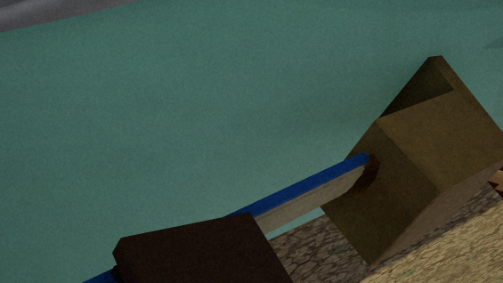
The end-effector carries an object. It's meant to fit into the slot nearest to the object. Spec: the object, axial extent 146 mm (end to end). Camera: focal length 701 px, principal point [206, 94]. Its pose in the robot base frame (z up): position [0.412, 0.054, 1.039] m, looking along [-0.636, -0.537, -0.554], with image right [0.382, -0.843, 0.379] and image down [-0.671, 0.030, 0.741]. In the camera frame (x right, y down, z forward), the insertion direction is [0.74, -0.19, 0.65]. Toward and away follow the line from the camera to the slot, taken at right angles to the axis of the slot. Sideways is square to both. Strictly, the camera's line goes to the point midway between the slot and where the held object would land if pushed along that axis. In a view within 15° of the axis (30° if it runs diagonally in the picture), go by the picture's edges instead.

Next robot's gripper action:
Shift the object 1.7 mm toward the bottom of the picture. Then push it straight in.

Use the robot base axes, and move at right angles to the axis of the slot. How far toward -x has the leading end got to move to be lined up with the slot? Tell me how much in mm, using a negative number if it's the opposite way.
0.7

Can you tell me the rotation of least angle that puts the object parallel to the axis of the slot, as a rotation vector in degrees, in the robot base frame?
[-2, 0, 0]

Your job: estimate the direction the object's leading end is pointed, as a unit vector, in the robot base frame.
[0.00, -0.97, -0.25]

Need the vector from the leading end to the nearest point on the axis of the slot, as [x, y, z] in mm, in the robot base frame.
[-0.7, -0.3, 1.5]
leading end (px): [356, 170]
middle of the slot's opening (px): [361, 176]
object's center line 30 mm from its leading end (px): [274, 210]
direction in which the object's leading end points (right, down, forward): [0.72, -0.21, 0.66]
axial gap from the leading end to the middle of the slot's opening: 0.8 mm
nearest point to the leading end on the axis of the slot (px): [359, 177]
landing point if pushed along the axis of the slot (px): [358, 169]
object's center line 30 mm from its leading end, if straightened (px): [272, 207]
